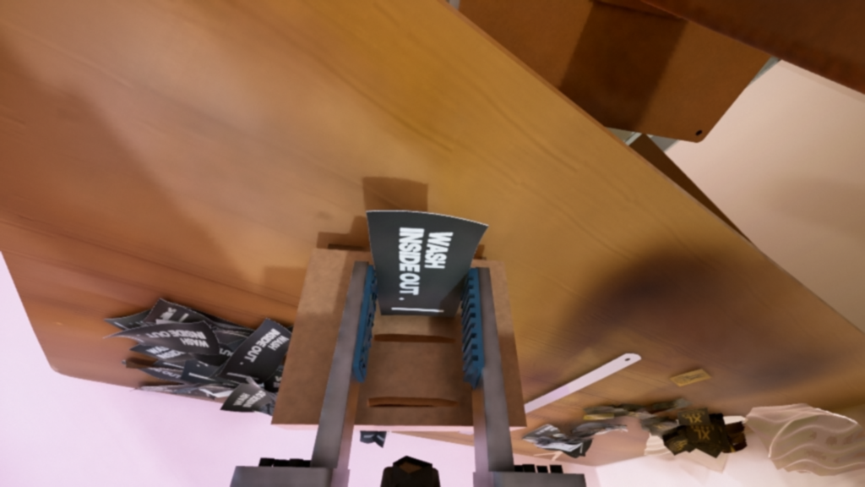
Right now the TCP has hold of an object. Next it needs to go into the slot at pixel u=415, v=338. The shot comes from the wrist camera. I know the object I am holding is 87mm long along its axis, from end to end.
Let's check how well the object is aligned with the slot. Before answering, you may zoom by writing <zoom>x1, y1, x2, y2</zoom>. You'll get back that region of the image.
<zoom>320, 200, 540, 420</zoom>
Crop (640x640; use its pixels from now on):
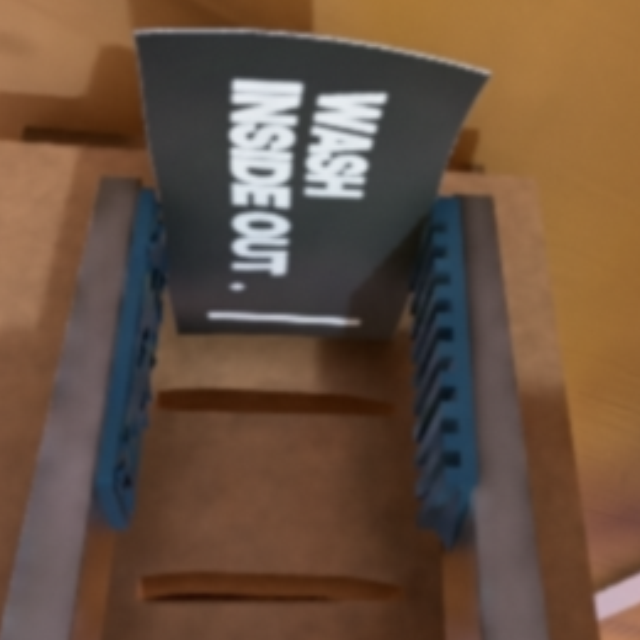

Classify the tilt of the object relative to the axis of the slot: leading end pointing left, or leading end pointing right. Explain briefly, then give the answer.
Leading end at (285, 336)
50 mm back along its center line: (297, 205)
If it were straight, that would be at (319, 209)
The difference has a component of 22.5 px left
At about 7.02 px/mm, that's 22.5 / 7.02 = 3.2 mm
Its back end leans asin(3.2 / 50) = 4° that way, so its leading end points right
=> right

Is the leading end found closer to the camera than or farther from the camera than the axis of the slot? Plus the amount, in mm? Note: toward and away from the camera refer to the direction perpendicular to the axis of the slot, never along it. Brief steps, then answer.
Leading end at (285, 336), slot at (278, 401)
Gap along the axis ≈ 1.9 mm
Pushed straight in, it lands at (284, 339)
Its miss has a component of 60.5 px farther from the camera
Scale that way ≈ 5.29 px/mm
Offset = 60.5 / 5.29 = 11.4 mm
=> 11.4 mm farther

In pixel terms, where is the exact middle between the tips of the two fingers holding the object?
(295, 229)

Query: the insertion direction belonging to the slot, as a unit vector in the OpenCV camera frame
[-0.13, 0.54, 0.83]

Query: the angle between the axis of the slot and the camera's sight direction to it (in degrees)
18
